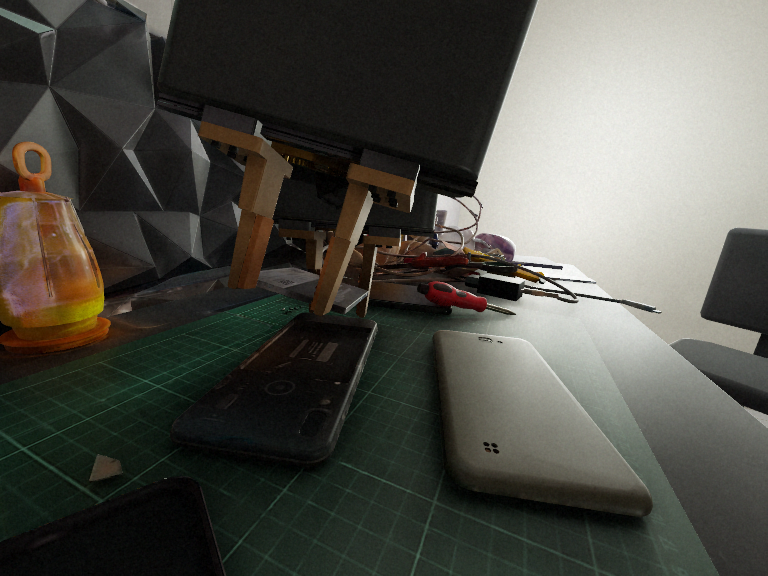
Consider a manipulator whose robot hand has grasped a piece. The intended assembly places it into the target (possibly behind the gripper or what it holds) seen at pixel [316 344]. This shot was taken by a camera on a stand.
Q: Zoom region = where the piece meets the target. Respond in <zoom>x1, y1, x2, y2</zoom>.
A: <zoom>190, 210, 450, 470</zoom>
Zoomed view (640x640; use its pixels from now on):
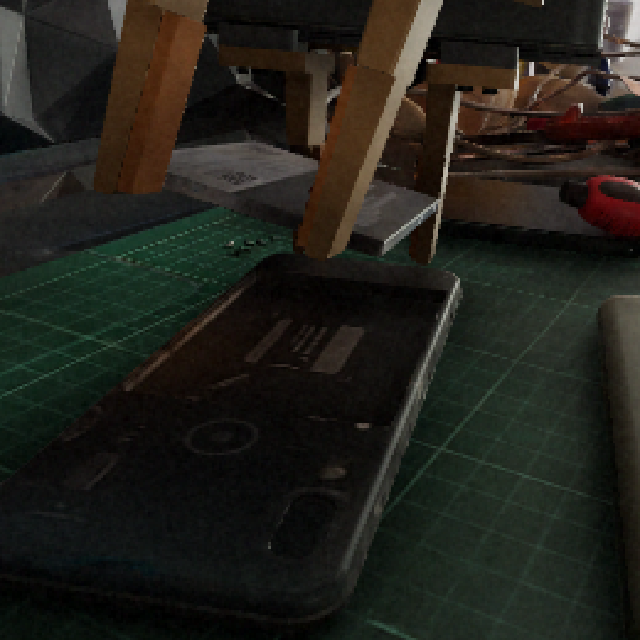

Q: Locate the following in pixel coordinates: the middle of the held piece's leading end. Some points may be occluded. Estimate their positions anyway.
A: [303, 195]

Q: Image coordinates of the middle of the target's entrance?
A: [310, 332]

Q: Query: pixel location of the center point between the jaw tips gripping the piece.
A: [223, 218]

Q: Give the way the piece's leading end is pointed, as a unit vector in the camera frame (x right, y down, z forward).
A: [-0.29, 0.95, 0.13]

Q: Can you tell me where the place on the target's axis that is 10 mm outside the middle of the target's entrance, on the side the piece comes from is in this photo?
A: [311, 297]

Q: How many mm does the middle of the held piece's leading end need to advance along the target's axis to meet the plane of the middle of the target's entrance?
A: 38.5 mm

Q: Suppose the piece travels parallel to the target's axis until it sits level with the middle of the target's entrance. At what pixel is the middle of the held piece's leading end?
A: [300, 334]

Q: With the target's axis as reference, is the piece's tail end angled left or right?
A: Right

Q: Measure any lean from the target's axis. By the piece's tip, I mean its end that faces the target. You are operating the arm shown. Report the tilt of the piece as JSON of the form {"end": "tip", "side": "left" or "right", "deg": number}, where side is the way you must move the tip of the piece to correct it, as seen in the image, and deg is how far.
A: {"end": "tip", "side": "right", "deg": 14}

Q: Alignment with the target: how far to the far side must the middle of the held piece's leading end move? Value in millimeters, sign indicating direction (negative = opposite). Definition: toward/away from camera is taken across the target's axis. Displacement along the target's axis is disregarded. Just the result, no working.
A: 1.5

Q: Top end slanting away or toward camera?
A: away

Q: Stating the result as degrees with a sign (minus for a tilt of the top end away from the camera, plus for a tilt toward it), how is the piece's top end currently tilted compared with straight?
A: -4°

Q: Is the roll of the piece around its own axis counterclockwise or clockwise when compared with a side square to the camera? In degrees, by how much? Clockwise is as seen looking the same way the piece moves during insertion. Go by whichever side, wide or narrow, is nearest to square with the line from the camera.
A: 16° clockwise

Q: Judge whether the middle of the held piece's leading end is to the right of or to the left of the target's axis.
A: Left

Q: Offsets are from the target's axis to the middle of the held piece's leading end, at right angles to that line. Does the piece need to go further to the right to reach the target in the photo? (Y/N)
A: Y

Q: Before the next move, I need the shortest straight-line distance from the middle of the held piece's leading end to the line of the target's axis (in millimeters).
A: 3.1
